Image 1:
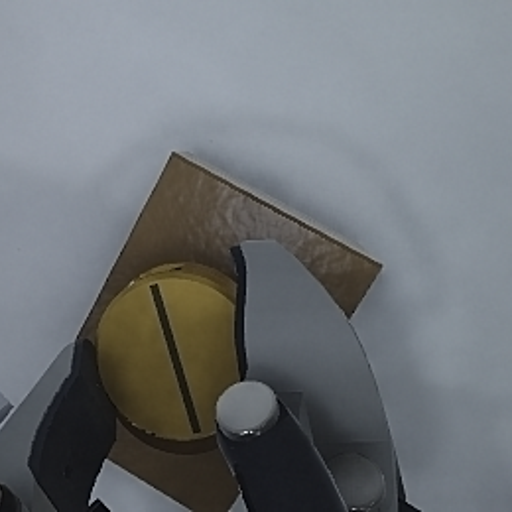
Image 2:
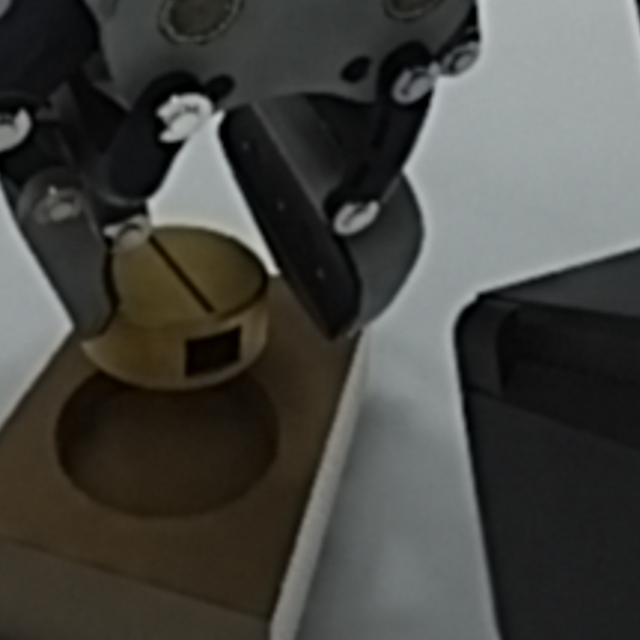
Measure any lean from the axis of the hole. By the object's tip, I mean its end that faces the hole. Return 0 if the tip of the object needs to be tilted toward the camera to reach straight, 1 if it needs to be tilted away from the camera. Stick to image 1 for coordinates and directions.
0
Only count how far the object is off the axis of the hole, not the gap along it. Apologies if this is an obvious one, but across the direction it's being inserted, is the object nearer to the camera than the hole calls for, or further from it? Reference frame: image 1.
nearer
